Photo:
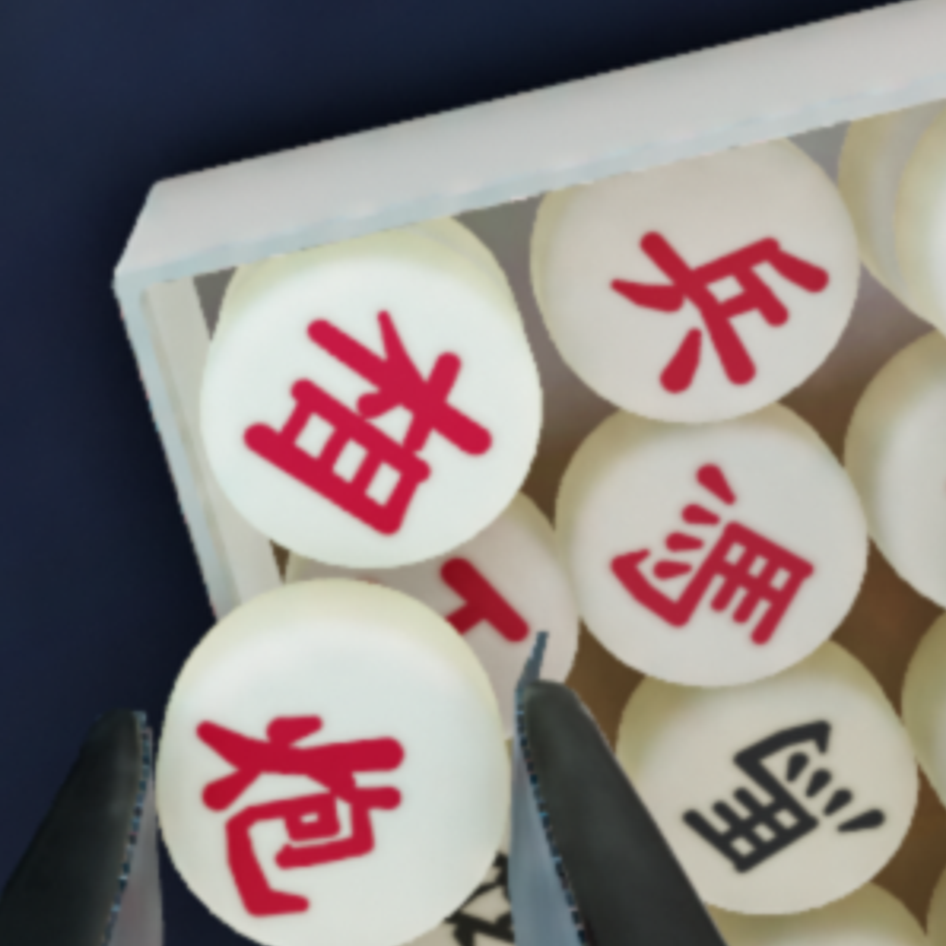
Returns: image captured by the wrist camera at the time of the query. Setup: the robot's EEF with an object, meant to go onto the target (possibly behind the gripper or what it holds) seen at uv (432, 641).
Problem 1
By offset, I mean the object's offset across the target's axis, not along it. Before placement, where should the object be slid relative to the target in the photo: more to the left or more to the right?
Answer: It should be slid more to the right.

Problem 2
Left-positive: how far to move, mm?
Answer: -8.7 mm

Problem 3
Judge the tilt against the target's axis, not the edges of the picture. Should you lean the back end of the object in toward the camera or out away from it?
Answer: away

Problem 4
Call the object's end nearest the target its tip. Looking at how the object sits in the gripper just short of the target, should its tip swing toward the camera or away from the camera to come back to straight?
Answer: Its tip should swing 8° toward the camera.
